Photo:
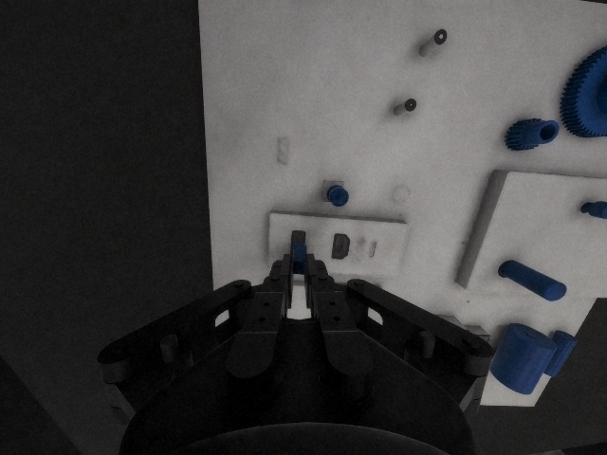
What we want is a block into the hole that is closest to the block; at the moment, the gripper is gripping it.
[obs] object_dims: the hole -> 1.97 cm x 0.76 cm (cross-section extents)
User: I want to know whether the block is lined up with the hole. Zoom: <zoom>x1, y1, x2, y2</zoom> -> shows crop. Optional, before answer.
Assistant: <zoom>240, 200, 340, 300</zoom>
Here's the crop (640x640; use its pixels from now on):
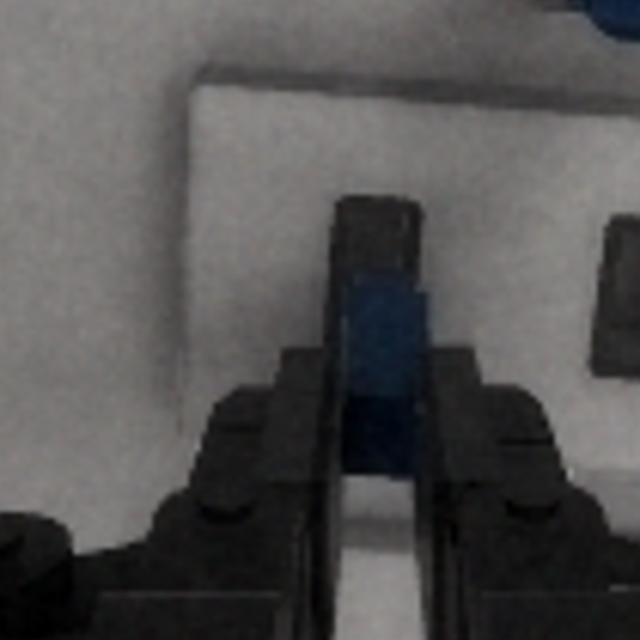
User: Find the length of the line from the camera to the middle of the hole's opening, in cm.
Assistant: 18.1 cm
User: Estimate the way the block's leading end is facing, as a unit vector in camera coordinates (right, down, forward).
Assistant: [-0.05, -0.30, 0.95]
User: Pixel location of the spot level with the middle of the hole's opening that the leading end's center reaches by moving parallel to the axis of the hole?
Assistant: (375, 305)
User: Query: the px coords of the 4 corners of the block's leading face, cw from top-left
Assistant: (357, 265), (409, 270), (393, 400), (343, 396)
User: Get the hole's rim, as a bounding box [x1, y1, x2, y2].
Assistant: [339, 210, 407, 352]
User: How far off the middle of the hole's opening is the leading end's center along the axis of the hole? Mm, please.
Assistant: 9.2 mm
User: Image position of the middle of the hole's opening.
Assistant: (372, 283)
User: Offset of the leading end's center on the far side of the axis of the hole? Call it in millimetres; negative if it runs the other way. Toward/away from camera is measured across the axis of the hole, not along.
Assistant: 3.2
